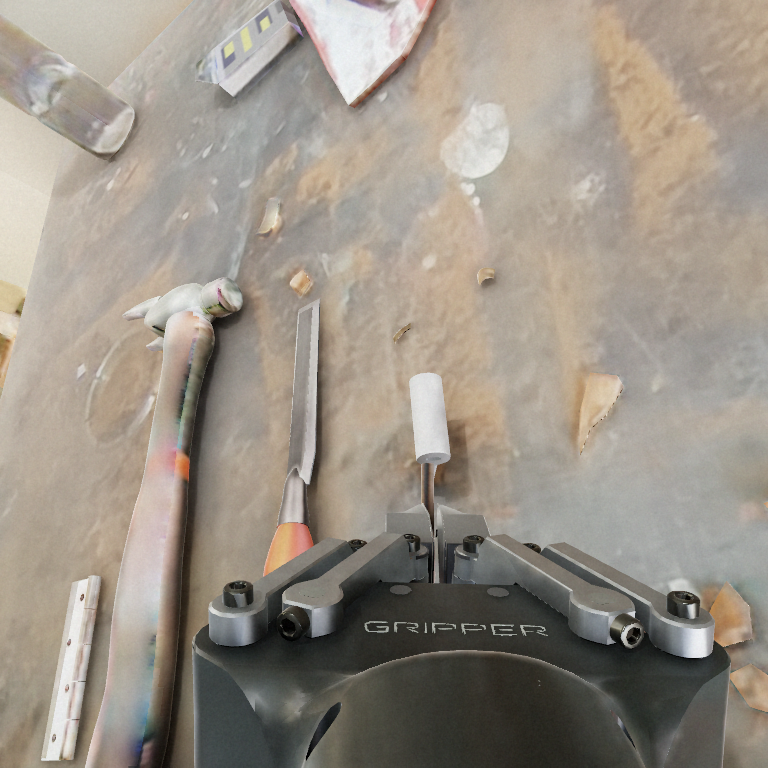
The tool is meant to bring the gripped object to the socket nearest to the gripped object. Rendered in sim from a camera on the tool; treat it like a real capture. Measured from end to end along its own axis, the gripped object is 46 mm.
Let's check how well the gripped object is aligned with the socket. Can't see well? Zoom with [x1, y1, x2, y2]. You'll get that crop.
[360, 430, 470, 540]
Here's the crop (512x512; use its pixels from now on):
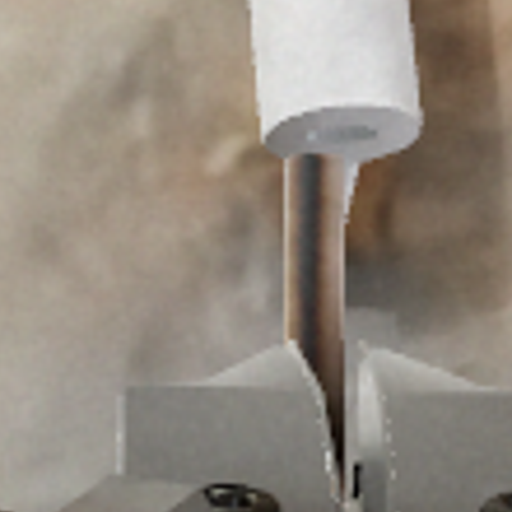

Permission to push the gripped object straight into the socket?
Not yet. Swing the gripped object's tail end 4 degrees right, pivoting on its leading end. Move the gripped object 2 mm right and 5 mm away from the camera. Then push it straight in.

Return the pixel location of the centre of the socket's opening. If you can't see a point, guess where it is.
[342, 135]

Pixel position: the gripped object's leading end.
[313, 157]

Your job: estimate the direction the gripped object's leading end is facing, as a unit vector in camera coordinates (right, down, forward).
[0.02, -0.88, 0.48]

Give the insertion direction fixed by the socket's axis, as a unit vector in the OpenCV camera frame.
[-0.06, -0.88, 0.48]

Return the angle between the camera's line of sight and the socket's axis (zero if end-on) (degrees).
68 degrees

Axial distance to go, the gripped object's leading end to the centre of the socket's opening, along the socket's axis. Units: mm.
4 mm

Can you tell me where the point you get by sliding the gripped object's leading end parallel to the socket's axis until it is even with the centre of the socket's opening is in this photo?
[309, 114]

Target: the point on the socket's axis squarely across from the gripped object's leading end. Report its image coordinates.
[346, 177]
